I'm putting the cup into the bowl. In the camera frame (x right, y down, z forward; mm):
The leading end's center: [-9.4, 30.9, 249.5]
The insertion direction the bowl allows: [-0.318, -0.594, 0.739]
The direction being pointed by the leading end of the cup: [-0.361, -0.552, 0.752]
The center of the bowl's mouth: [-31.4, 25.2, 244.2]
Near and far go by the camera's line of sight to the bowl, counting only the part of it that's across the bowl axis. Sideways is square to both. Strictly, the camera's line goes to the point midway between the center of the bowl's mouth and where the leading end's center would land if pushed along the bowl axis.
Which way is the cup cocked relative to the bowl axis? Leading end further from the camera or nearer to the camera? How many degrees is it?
2° further

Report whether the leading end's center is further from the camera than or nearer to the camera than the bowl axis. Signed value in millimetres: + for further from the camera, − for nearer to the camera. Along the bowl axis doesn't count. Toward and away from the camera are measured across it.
11.8

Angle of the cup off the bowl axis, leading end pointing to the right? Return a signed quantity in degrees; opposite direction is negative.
-3

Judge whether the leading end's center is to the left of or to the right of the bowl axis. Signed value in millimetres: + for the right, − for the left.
19.0
